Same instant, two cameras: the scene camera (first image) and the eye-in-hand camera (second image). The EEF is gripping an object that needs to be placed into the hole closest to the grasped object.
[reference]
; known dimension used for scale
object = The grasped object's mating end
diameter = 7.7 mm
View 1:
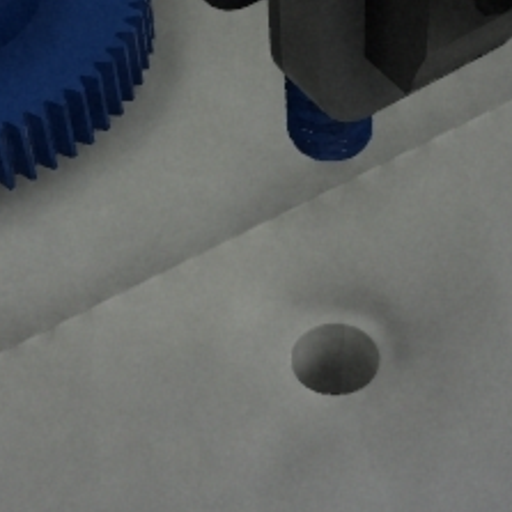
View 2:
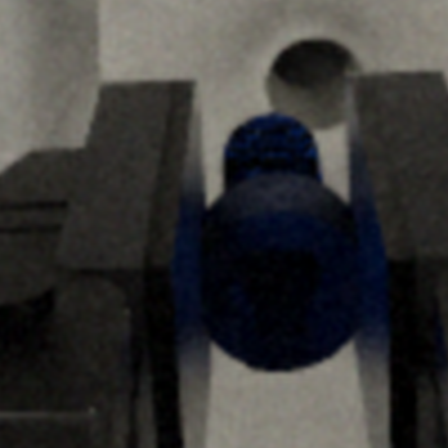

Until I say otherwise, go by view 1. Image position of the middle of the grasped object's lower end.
(329, 130)
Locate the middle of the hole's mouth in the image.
(334, 357)
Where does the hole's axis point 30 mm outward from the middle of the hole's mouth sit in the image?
(334, 158)
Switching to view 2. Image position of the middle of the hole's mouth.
(315, 85)
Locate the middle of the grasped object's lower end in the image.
(270, 158)
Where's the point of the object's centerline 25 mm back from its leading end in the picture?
(281, 285)
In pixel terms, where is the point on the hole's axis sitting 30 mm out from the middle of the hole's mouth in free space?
(335, 200)
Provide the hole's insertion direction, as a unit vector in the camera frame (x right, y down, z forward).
[-0.06, -0.36, 0.93]
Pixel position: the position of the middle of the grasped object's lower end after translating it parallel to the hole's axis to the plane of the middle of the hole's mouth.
(261, 57)
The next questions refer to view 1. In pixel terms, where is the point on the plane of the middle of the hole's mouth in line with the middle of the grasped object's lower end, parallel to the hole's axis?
(330, 313)
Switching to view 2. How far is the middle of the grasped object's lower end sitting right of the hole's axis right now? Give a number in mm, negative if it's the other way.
-4.7
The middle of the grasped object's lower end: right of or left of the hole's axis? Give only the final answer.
Left
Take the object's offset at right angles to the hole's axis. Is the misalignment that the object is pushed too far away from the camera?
No
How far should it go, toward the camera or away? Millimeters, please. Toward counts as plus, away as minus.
-3.4 mm
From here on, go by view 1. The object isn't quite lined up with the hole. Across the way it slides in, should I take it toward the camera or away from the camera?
toward
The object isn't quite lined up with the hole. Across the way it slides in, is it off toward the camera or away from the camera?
away
